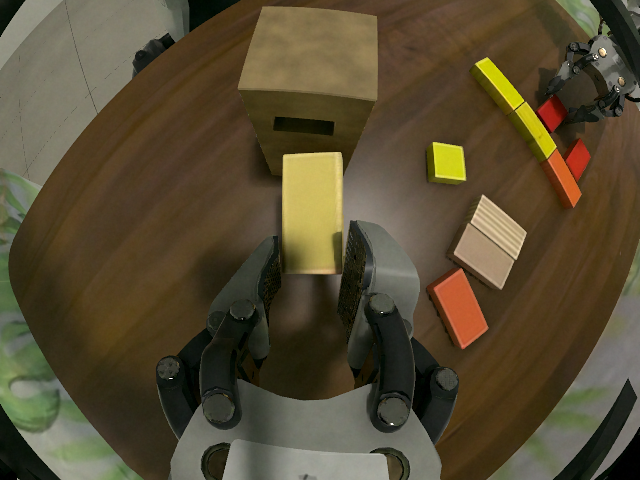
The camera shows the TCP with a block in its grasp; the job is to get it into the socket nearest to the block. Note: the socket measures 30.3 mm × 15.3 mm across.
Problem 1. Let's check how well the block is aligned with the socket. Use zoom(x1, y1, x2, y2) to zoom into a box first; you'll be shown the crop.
zoom(170, 70, 420, 320)
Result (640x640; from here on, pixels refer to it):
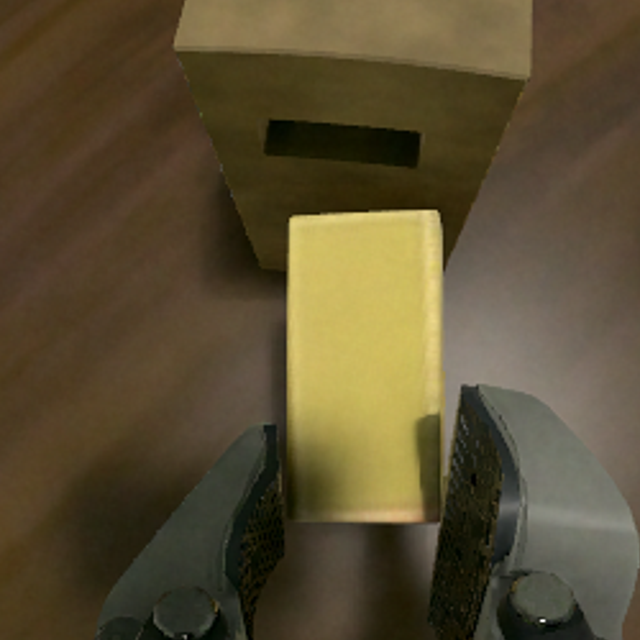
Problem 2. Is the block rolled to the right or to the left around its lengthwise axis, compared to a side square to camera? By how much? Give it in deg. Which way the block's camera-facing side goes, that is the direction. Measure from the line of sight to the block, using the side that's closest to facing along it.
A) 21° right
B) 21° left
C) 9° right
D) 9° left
D
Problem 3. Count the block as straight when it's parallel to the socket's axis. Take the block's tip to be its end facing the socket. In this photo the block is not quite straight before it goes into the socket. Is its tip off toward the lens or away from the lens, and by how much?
Toward the lens, 4°
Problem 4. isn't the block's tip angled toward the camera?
yes
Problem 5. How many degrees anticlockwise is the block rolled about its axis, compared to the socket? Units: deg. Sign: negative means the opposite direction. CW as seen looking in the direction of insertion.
10
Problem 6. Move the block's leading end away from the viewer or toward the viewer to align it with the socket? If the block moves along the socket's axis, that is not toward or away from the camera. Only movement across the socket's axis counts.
Toward
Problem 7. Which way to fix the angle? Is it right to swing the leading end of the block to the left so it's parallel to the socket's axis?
No
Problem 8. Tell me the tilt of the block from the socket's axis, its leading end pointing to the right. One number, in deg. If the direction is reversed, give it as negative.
-6
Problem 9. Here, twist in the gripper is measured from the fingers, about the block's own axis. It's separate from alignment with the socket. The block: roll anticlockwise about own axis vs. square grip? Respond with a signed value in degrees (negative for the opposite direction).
9
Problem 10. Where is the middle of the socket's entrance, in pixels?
(339, 143)
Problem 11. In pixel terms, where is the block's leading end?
(367, 221)
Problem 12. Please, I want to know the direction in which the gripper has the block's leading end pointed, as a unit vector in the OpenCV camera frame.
[0.00, -1.00, -0.01]
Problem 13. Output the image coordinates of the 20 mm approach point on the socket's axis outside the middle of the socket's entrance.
(327, 243)
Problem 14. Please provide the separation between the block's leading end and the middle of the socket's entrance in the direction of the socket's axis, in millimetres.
9
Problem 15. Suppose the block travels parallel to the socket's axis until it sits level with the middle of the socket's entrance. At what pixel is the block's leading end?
(372, 182)
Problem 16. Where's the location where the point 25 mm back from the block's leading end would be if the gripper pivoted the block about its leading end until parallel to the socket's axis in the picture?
(355, 340)
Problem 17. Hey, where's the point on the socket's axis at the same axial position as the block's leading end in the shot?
(334, 185)
